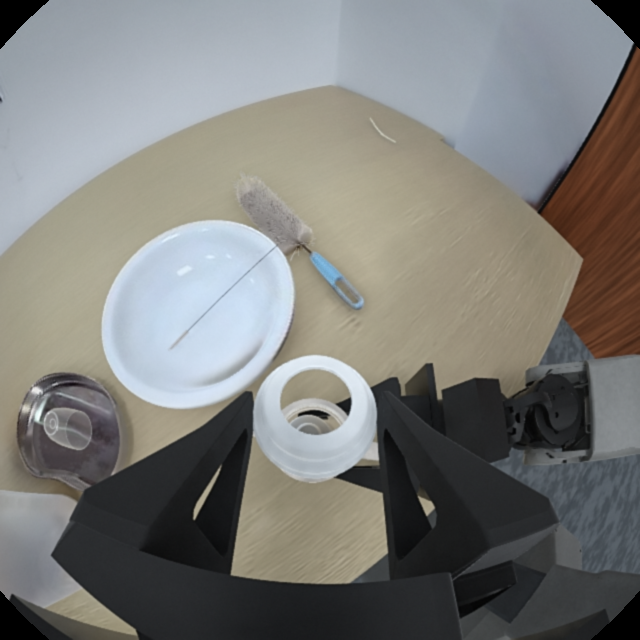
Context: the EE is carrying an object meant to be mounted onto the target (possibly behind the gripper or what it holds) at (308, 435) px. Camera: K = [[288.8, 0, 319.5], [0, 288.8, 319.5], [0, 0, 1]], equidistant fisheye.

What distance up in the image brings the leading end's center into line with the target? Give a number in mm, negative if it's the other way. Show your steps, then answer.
Leading end at (314, 417), target at (308, 435)
Gap along the axis ≈ 10.2 mm
Pushed straight on, it lands at (314, 420)
Its miss has a component of 15.1 px up in the image
Scale that way ≈ 2.17 px/mm
Offset = 15.1 / 2.17 = 7.0 mm
Answer: -7.0
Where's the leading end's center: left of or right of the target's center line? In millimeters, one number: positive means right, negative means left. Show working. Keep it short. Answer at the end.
Leading end at (314, 417), target at (308, 435)
Gap along the axis ≈ 10.2 mm
Pushed straight on, it lands at (314, 420)
Its miss has a component of 5.7 px right
Scale that way ≈ 2.23 px/mm
Offset = 5.7 / 2.23 = 2.6 mm
Answer: 2.6
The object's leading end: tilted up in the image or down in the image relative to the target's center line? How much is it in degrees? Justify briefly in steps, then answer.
Leading end at (314, 417)
20 mm back along its center line: (316, 402)
If it were straight, that would be at (316, 410)
The difference has a component of 8.1 px up in the image
At about 2.76 px/mm, that's 8.1 / 2.76 = 2.9 mm
Its top leans asin(2.9 / 20) = 8° that way, so its leading end points down in the image
Answer: 8° down
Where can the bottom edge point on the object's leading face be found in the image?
(314, 478)
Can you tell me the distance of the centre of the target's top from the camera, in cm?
13.2 cm
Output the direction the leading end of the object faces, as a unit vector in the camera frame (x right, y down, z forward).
[-0.04, 0.57, 0.82]
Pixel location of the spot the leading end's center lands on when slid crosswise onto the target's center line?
(308, 433)
